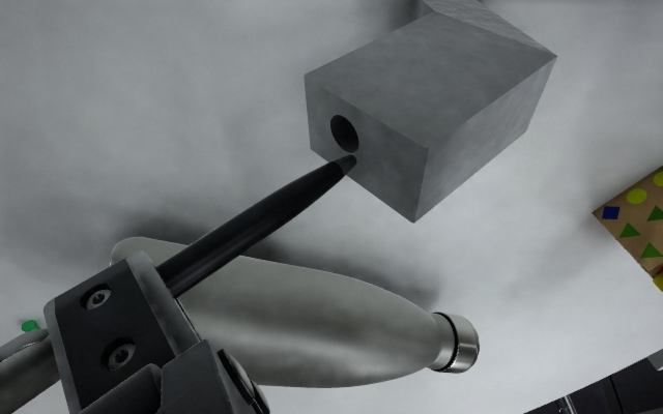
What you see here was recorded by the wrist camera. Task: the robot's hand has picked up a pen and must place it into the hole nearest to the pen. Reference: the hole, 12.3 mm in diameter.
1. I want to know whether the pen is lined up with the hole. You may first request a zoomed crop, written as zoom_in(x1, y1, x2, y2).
zoom_in(260, 90, 400, 230)
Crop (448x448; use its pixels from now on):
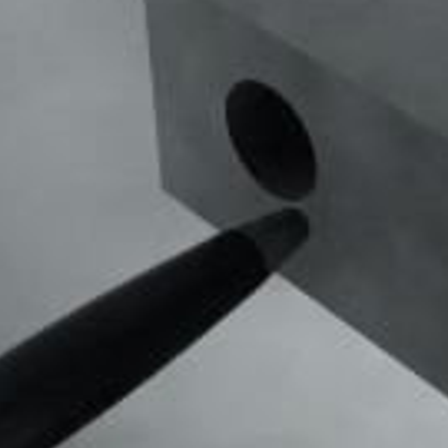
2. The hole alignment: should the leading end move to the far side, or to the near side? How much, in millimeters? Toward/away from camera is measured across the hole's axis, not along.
0.6 mm to the far side
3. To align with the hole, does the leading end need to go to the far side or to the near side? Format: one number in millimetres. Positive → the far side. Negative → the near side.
0.6
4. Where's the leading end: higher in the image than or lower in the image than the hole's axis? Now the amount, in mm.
7.6 mm lower
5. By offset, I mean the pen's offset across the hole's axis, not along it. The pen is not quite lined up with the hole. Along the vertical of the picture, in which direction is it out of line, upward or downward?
Downward
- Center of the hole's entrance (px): (269, 142)
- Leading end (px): (300, 220)
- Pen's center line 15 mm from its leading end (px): (176, 302)
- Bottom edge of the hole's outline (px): (304, 199)
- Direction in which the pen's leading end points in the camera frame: [0.74, -0.52, 0.42]
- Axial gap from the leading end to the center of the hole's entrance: 2.0 mm
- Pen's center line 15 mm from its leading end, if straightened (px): (176, 301)
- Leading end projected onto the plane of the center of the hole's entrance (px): (315, 210)
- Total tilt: 1°
